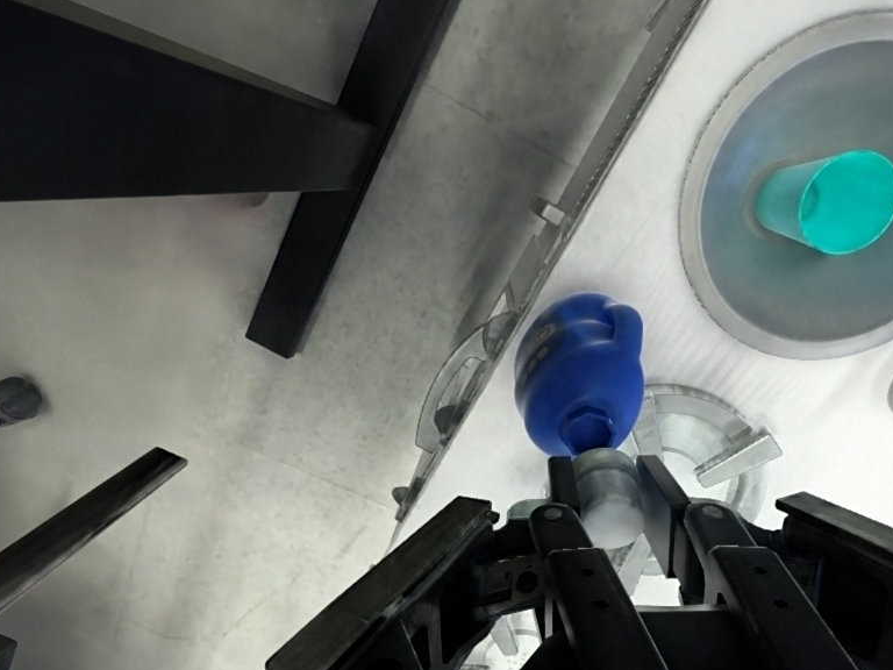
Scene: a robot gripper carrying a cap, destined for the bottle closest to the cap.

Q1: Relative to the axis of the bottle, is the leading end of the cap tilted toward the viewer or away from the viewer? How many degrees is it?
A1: toward, 5°

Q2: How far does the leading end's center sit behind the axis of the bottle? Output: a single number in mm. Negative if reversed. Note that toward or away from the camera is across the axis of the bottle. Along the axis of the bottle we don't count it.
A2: 3.8
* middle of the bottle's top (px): [589, 436]
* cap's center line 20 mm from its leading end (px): [611, 517]
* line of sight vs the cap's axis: 37°
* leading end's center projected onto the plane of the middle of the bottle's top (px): [592, 445]
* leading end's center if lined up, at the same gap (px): [598, 468]
